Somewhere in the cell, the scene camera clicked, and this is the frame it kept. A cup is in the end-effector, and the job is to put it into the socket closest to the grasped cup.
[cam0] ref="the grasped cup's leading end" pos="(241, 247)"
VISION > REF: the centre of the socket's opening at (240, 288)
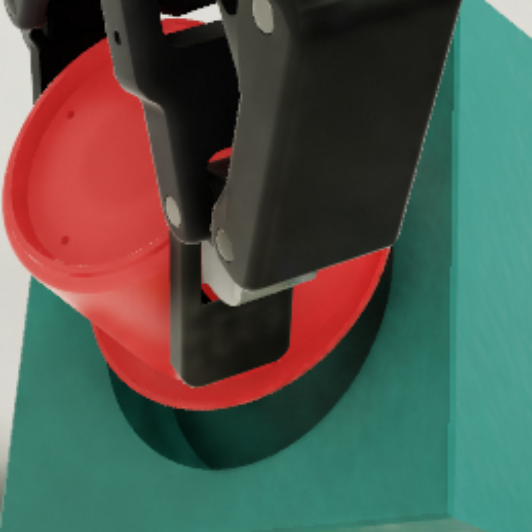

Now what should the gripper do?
Swing the cup's tail end 8° toward the bottom of the picture and 3° to the far side, pivoting on its leading end. Move the cup 7.5 mm toward the bottom of the picture and 1.5 mm to the far side. Then slide it straight in.
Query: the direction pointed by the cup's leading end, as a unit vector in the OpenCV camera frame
[0.53, 0.48, 0.70]
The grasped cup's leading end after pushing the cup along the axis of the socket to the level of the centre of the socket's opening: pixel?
(262, 258)
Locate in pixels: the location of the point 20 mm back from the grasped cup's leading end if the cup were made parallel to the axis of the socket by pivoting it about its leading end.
(176, 213)
